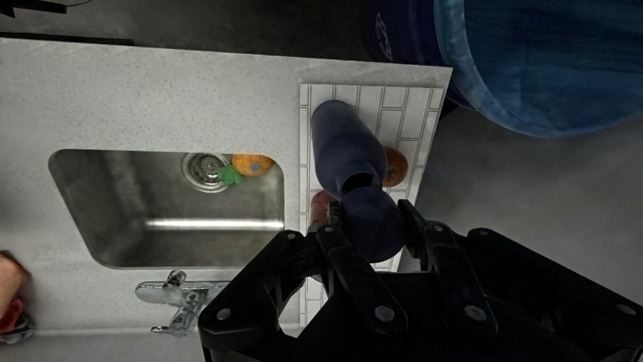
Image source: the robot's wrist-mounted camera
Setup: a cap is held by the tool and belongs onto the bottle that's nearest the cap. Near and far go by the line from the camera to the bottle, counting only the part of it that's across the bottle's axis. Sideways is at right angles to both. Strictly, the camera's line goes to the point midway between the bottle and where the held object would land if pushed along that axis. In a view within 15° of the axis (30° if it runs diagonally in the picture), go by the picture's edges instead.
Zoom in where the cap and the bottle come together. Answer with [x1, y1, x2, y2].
[300, 150, 420, 270]
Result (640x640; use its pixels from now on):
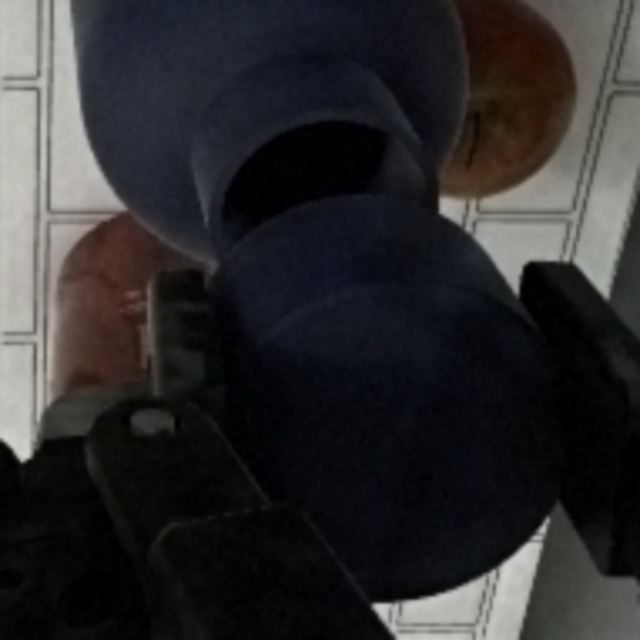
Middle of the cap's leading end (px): (350, 341)
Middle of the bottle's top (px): (324, 214)
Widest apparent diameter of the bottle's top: 236 px
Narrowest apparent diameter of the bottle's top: 197 px
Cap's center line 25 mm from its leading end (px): (387, 441)
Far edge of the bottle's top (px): (359, 303)
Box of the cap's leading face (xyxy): [191, 192, 511, 478]
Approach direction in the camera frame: [-0.07, -0.47, 0.88]
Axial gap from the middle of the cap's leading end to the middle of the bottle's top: 34.2 mm
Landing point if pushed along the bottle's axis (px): (301, 211)

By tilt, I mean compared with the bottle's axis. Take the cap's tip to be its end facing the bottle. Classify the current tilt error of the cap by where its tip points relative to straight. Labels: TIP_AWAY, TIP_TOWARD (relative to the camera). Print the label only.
TIP_AWAY

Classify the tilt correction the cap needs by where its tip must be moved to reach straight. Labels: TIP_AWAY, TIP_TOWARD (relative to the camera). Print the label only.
TIP_TOWARD

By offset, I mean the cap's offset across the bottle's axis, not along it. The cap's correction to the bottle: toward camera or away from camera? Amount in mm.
Away from camera, 1.9 mm.

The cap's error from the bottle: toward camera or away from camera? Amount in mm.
Toward camera, 1.9 mm.
